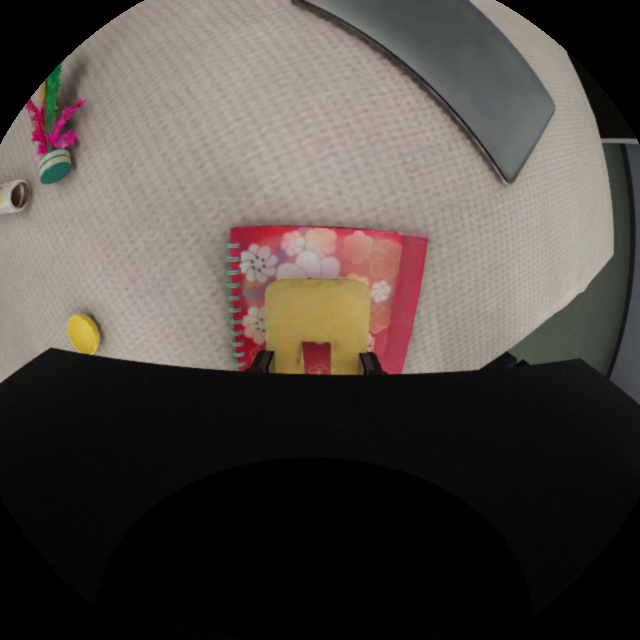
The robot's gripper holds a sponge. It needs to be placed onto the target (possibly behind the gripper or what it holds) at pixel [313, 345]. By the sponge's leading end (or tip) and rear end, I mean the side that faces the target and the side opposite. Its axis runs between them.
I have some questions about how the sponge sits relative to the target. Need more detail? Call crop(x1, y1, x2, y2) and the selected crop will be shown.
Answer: crop(180, 190, 540, 550)
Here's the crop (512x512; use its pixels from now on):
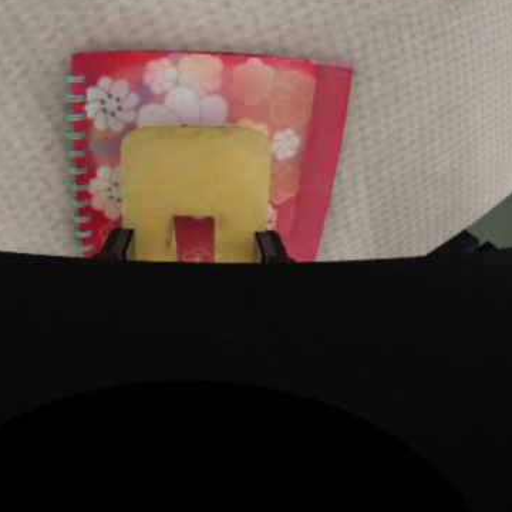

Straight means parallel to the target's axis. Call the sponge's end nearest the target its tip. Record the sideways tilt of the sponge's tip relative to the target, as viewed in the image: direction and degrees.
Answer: Right, 5°

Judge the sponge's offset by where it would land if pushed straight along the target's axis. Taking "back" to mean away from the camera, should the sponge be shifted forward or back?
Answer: back

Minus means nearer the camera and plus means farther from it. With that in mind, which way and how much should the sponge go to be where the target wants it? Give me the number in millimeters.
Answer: +10.4 mm

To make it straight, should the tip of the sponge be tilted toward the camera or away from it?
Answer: The tip should be tilted 12° toward the camera.

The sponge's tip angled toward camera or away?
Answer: away

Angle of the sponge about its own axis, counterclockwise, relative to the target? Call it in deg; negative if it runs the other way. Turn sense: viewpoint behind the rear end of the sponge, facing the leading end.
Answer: 2

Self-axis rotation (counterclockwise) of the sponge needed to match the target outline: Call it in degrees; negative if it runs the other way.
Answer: -2

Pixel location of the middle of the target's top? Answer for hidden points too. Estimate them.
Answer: (190, 221)

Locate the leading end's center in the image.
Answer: (195, 227)

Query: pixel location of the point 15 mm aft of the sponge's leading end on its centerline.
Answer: (195, 236)

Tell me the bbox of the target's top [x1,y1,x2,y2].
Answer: [70, 50, 318, 336]

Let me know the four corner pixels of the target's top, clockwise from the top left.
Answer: (70, 50), (318, 63), (270, 329), (94, 336)

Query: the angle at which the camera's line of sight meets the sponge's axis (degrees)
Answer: 19

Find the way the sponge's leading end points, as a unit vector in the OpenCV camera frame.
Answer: [0.00, -0.21, 0.98]

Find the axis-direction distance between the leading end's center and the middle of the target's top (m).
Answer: 0.0264

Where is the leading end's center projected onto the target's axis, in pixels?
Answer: (195, 243)

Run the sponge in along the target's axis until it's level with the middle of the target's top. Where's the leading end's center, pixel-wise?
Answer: (190, 206)

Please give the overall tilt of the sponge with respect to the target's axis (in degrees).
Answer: 13
